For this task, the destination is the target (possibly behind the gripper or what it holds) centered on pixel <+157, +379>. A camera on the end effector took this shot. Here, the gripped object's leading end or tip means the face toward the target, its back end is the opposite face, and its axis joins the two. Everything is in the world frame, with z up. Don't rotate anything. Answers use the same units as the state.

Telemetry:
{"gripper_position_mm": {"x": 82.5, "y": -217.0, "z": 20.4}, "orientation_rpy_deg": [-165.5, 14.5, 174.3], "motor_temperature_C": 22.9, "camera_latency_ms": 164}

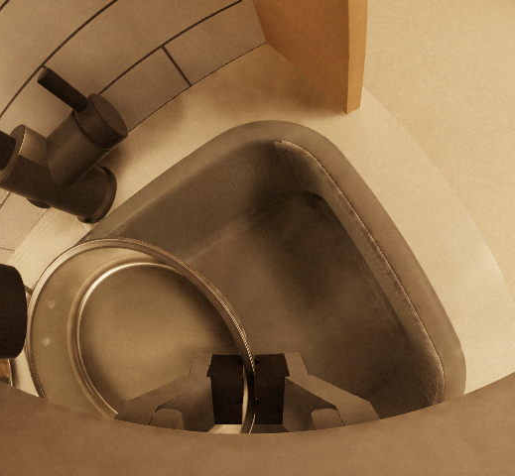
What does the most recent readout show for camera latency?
164 ms
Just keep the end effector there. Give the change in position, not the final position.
{"x": 0.0, "y": 0.0, "z": 0.0}
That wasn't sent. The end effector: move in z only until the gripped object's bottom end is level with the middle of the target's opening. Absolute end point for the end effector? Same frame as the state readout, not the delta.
{"x": 82.5, "y": -217.0, "z": 12.2}
